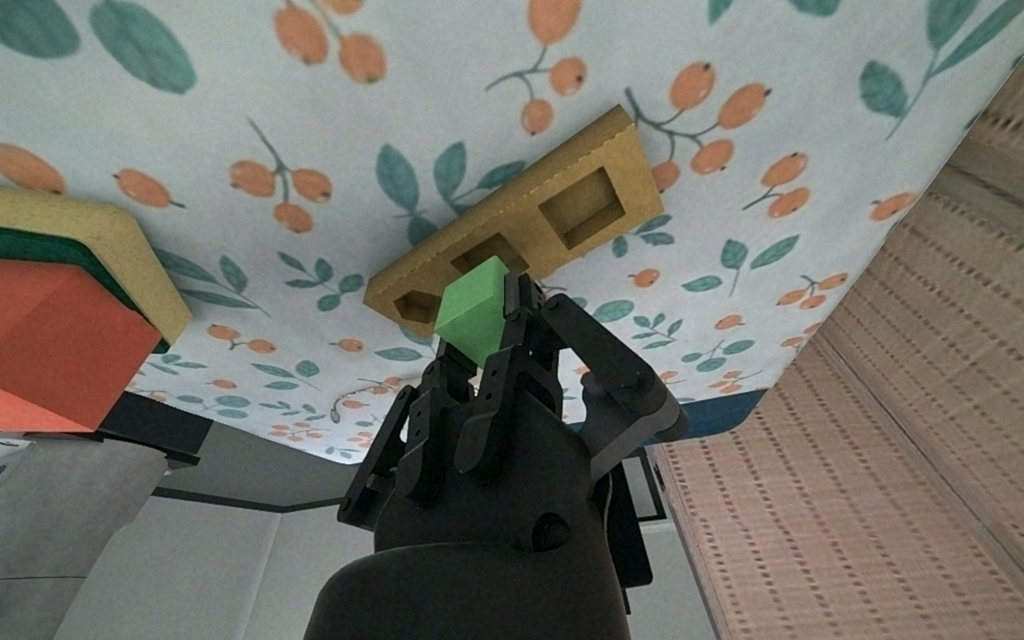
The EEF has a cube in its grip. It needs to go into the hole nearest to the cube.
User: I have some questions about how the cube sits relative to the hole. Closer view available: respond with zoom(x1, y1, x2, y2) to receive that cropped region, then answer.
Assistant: zoom(380, 190, 590, 400)
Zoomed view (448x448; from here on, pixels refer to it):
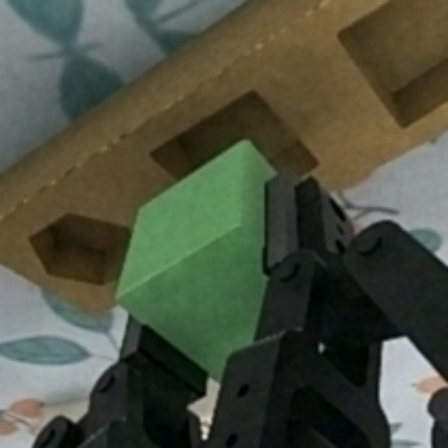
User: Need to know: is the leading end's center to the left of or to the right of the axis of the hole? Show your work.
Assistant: Leading end at [234, 220], hole at [238, 162]
Gap along the axis ≈ 26.4 mm
Pushed straight in, it lands at [231, 156]
Its miss has a component of 7.1 px to the left
Scale that way ≈ 3.33 px/mm
Offset = 7.1 / 3.33 = 2.1 mm
Final answer: left
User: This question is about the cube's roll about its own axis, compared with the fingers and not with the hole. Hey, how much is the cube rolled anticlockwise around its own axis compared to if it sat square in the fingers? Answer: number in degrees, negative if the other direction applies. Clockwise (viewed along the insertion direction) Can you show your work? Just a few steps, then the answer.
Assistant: Across its leading end, its midline runs from [183, 253] to [289, 185]
Square in the fingers, that would run from [184, 254] to [288, 184]
So it's rolled about 2° clockwise
Final answer: -2
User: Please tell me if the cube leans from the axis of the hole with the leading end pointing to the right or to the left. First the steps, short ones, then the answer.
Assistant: Leading end at [234, 220]
30 mm back along its center line: [228, 292]
If it were straight, that would be at [238, 308]
The difference has a component of 8.7 px to the left
At about 4.09 px/mm, that's 8.7 / 4.09 = 2.1 mm
Its back end leans asin(2.1 / 30) = 4° that way, so its leading end points to the right
Final answer: right
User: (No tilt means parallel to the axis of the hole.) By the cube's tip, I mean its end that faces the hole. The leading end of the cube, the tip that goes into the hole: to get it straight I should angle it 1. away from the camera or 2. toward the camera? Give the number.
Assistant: 2
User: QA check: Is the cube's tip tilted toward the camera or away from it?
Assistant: The tip is tilted 12° away from the camera.
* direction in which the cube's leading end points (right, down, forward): [-0.01, -0.64, 0.77]
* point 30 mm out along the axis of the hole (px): [243, 236]
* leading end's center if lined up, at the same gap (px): [242, 227]
